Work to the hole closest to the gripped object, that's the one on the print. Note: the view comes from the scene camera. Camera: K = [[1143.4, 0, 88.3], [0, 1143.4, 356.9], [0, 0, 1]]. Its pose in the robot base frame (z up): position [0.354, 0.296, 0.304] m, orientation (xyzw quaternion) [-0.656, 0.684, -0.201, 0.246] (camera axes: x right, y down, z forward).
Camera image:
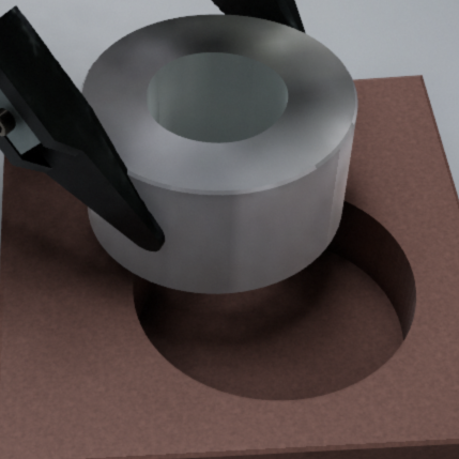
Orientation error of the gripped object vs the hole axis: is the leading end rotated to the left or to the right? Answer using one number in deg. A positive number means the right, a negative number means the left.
0
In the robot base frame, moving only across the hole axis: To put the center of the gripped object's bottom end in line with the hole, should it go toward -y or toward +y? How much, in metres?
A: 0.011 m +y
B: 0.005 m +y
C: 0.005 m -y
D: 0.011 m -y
D
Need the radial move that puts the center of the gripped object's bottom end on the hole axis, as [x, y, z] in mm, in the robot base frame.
[-27.9, -11.5, 0.0]
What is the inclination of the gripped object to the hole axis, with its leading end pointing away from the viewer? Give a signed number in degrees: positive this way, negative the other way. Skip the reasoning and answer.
-1
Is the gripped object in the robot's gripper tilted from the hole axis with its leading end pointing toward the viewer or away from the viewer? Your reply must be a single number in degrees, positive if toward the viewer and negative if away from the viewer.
1
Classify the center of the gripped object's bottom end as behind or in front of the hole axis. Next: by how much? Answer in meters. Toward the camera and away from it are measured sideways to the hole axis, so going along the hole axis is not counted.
behind, 0.026 m
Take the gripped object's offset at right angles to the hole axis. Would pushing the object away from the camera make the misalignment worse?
Yes
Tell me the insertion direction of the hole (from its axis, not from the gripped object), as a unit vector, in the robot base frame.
[0.00, 0.00, -1.00]
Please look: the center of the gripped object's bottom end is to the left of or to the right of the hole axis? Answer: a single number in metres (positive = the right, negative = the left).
-0.015
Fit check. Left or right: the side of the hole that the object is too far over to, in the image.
Left
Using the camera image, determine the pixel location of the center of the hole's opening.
[272, 285]
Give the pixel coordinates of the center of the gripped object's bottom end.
[213, 199]
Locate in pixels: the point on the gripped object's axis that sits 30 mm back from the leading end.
[216, 104]
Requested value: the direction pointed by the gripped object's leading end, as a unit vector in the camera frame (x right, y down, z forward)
[0.07, 0.61, 0.79]
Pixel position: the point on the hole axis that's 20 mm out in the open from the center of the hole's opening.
[278, 226]
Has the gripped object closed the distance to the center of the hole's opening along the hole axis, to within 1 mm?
yes
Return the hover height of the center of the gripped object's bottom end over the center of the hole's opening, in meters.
0.001 m
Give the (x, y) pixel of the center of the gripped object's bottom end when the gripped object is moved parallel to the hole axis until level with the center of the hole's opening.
[213, 202]
